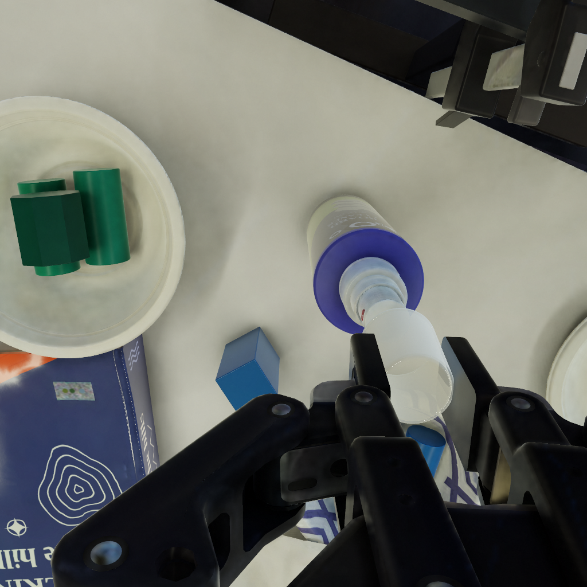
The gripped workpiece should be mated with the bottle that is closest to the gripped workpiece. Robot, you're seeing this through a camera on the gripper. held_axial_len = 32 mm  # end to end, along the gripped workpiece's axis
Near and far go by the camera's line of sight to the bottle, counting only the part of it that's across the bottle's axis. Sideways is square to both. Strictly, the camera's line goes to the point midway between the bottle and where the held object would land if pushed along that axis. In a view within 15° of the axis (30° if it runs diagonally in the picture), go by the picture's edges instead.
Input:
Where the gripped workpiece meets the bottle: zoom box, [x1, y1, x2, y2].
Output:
[340, 290, 490, 440]
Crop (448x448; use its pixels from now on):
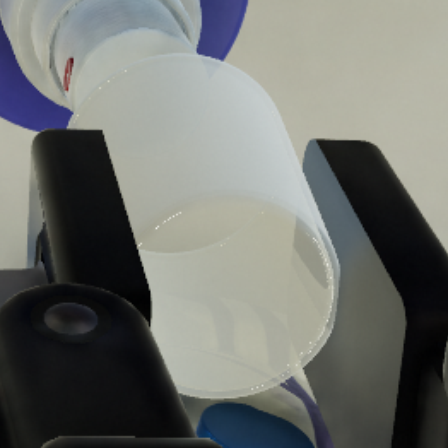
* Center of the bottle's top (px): [141, 95]
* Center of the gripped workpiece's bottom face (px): [173, 157]
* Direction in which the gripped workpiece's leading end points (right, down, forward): [0.02, -0.33, 0.94]
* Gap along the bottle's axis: 0.026 m
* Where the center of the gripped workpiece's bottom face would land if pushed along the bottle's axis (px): [136, 79]
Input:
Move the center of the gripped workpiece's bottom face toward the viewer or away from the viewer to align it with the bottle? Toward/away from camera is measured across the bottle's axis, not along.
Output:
Away
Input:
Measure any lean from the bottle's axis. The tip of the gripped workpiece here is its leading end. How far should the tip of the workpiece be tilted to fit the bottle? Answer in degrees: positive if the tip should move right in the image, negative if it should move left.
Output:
-2°
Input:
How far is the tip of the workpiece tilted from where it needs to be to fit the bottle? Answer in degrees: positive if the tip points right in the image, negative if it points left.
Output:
+2°
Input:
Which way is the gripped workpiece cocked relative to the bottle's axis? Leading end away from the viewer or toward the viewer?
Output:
Toward
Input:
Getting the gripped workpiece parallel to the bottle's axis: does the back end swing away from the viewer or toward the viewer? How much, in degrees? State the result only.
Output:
Toward, 2°
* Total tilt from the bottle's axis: 3°
